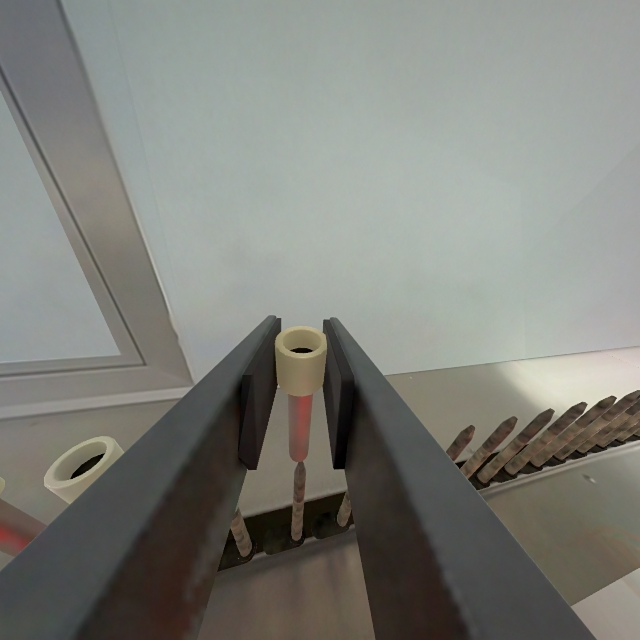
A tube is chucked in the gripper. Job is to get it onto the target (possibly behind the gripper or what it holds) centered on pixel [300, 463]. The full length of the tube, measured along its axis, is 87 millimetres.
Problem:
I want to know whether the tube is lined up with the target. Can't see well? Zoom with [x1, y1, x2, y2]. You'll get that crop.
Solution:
[230, 400, 330, 500]
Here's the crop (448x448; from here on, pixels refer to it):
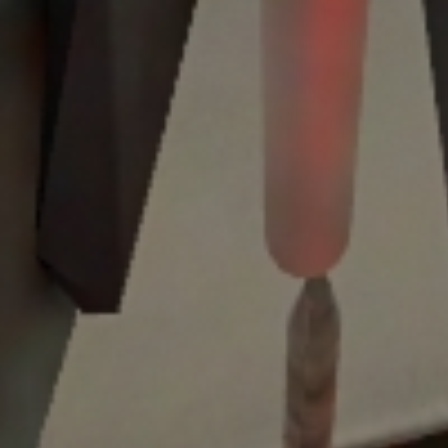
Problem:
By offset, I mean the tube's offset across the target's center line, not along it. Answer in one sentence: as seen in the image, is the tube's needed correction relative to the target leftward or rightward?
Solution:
Its needed correction is rightward.
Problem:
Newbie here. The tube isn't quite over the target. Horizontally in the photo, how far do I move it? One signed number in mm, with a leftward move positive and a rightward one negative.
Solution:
-1.7 mm
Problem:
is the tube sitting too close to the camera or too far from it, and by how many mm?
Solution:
too close to the camera, 3.0 mm
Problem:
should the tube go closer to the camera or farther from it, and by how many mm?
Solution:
farther from the camera, 3.0 mm
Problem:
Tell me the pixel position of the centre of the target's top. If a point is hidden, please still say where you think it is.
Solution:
(317, 285)
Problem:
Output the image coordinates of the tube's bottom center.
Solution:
(308, 228)
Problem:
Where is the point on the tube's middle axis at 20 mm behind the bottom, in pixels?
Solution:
(310, 148)
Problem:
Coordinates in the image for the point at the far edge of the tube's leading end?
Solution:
(310, 182)
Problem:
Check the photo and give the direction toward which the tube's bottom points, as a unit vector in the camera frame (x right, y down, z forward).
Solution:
[-0.07, 0.86, 0.50]
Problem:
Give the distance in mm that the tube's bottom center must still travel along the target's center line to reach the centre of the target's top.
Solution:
22.3 mm
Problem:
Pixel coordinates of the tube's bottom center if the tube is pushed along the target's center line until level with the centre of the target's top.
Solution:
(304, 307)
